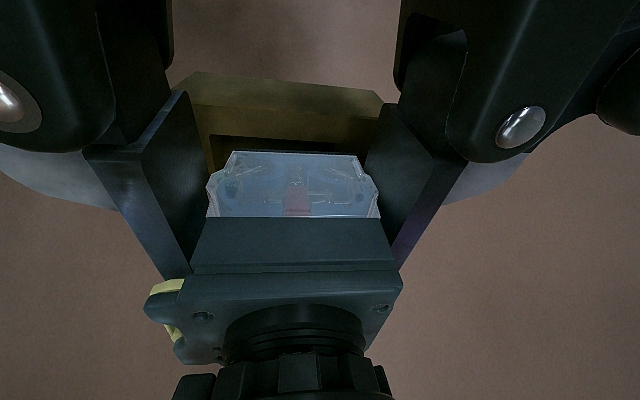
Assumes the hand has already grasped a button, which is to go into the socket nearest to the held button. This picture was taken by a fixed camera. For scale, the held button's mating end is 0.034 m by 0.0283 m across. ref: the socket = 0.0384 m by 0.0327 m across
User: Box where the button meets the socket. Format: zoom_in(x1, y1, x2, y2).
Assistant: zoom_in(110, 30, 480, 400)
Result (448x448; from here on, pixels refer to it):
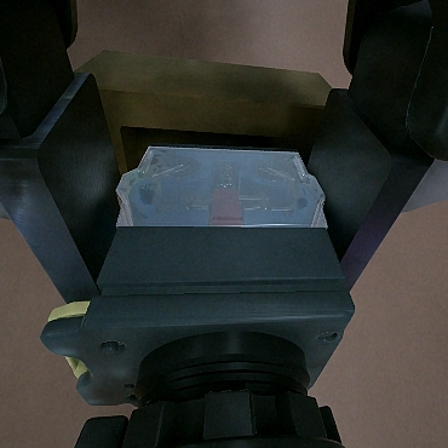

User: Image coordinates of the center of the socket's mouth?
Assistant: (203, 187)

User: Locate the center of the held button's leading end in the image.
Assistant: (224, 193)

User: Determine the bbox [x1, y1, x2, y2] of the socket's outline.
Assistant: [119, 125, 282, 231]

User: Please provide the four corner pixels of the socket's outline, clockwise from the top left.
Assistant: (119, 125), (282, 137), (264, 231), (138, 228)

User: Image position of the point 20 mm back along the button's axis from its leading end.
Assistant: (224, 254)

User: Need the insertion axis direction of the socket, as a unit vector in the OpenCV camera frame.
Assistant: [-0.09, -0.64, 0.76]

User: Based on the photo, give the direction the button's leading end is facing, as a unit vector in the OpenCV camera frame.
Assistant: [-0.08, -0.64, 0.76]

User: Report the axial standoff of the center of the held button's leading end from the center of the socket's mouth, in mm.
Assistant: 6.5

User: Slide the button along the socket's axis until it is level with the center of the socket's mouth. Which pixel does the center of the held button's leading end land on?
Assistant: (223, 178)

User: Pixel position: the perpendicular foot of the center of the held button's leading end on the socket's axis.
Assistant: (202, 202)

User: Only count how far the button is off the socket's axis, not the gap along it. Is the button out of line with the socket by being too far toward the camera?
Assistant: Yes

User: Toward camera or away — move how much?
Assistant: 3.0 mm away from the camera.

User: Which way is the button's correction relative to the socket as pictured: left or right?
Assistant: Left

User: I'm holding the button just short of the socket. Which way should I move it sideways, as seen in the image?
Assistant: Left.

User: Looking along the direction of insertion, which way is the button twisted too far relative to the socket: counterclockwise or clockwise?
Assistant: counterclockwise

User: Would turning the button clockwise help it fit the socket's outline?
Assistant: Yes.

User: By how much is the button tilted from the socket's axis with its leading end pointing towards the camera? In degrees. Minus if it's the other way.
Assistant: 0

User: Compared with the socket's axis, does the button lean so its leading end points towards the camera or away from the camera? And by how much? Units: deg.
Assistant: 0°

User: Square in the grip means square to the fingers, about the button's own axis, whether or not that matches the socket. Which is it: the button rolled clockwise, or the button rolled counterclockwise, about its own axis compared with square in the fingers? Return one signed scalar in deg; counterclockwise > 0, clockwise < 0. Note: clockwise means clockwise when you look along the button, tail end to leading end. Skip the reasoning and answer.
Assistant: 1

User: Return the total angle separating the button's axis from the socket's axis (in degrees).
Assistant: 1
